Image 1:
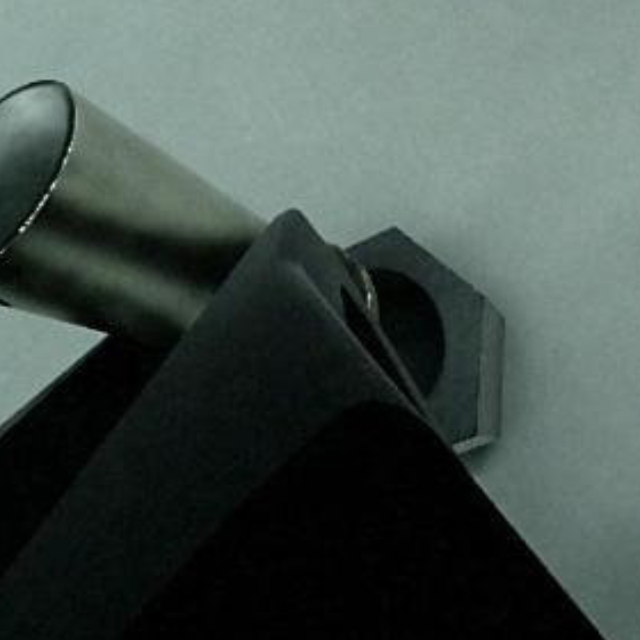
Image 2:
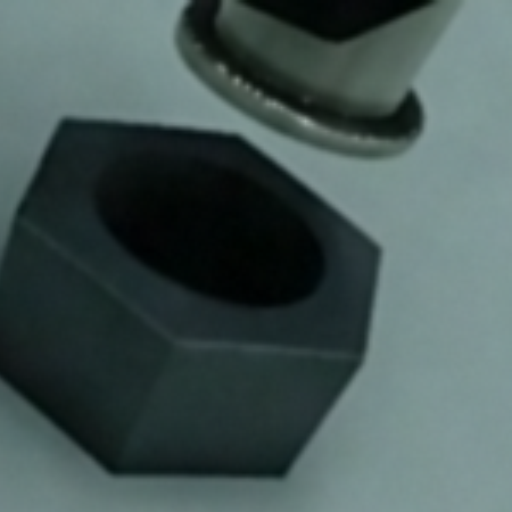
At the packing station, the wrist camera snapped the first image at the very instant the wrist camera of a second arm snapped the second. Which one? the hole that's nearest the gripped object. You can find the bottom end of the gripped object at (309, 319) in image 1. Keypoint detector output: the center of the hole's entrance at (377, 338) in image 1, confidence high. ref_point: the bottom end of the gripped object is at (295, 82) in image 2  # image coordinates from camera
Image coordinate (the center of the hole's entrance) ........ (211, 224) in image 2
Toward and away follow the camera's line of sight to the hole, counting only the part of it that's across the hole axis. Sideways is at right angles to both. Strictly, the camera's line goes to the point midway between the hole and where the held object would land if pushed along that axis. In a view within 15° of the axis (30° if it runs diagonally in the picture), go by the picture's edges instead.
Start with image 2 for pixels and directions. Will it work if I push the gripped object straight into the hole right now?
No. Shift the gripped object 1.4 mm left and 4.8 mm to the near side. Then slide it straight in.
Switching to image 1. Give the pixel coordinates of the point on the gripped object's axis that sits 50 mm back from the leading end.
(102, 223)
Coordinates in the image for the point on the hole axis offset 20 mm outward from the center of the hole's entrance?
(337, 320)
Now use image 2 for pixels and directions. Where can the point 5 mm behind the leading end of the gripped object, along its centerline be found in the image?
(313, 48)
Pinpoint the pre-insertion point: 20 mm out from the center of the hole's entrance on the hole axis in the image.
(271, 97)
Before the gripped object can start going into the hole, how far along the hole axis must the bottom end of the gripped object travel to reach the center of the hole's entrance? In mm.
20.6 mm
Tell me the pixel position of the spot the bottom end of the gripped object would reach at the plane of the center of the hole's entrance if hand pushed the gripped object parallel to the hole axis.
(233, 210)
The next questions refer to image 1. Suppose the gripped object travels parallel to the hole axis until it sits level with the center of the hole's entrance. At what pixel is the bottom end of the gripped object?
(354, 337)
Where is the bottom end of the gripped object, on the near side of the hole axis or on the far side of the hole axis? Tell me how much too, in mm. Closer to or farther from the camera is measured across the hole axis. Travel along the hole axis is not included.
Far side, 4.8 mm
